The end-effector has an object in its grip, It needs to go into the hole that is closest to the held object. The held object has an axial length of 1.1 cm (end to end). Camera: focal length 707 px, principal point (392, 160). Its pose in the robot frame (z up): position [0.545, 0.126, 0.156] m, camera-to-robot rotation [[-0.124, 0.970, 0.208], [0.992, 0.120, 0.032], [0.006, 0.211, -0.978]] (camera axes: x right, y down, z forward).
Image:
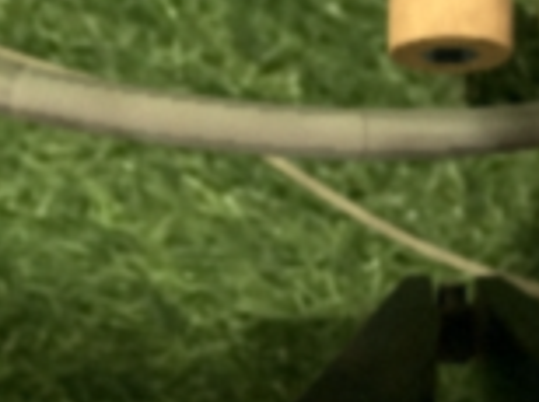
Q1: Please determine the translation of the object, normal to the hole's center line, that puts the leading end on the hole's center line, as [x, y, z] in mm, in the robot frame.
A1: [-1.4, -0.9, 3.8]
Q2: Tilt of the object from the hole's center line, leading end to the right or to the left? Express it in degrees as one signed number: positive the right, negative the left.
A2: 1.0
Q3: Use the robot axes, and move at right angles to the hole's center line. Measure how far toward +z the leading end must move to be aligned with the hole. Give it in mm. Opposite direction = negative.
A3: 3.8
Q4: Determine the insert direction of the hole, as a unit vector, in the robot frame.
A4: [-0.93, -0.10, -0.36]
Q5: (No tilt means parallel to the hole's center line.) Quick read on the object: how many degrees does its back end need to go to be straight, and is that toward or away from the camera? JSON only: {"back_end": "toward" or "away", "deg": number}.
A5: {"back_end": "toward", "deg": 15.5}
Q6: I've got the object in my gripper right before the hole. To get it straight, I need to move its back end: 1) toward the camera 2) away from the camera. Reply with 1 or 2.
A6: 1
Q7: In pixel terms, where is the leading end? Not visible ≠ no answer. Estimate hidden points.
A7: (452, 282)
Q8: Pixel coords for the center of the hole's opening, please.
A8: (450, 55)
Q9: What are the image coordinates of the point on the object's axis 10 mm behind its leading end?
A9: (451, 345)
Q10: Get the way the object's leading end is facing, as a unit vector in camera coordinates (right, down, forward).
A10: [0.01, -0.99, -0.12]
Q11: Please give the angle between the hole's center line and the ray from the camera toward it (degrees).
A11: 72.7
